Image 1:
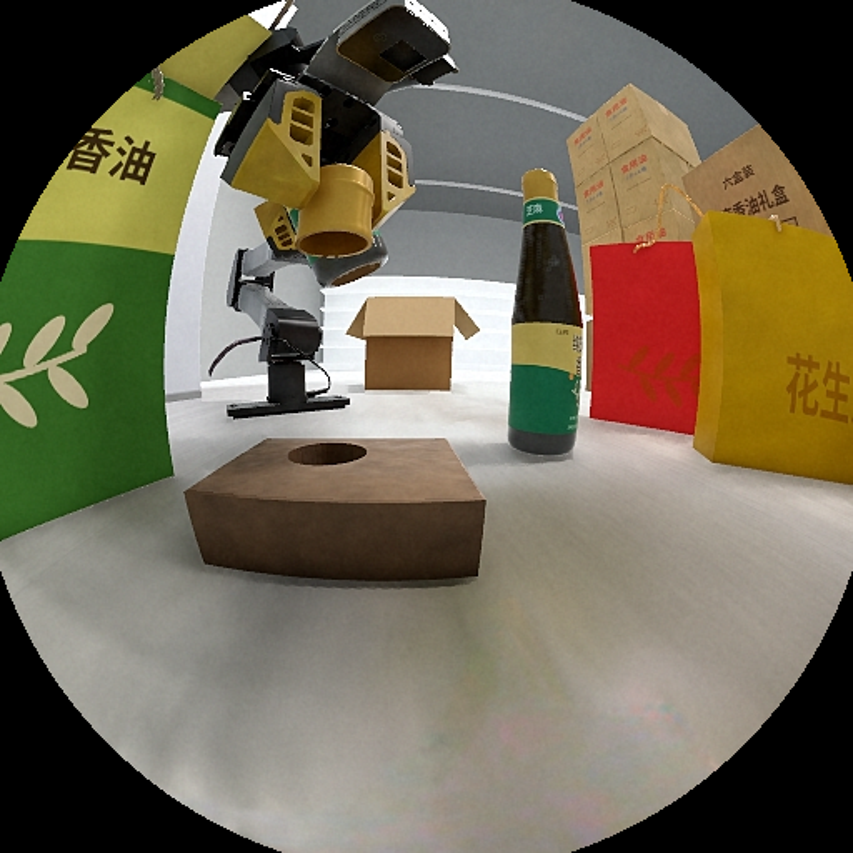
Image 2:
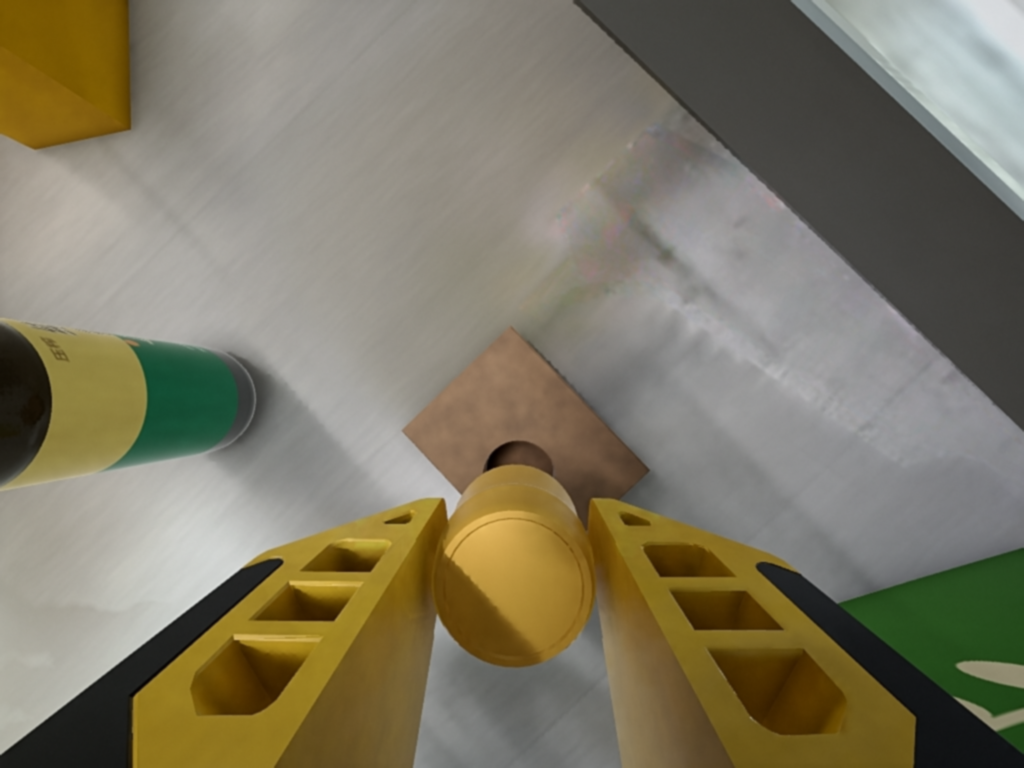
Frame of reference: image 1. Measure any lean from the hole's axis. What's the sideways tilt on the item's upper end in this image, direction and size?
Left, 2°
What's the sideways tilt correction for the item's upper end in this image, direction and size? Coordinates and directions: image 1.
Right, 2°
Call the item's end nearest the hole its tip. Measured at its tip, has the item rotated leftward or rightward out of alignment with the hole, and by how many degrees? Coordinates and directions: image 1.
Rightward, 2°
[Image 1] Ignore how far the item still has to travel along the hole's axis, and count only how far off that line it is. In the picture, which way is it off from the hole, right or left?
right
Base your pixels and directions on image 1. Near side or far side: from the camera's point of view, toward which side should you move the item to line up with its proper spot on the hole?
Far side
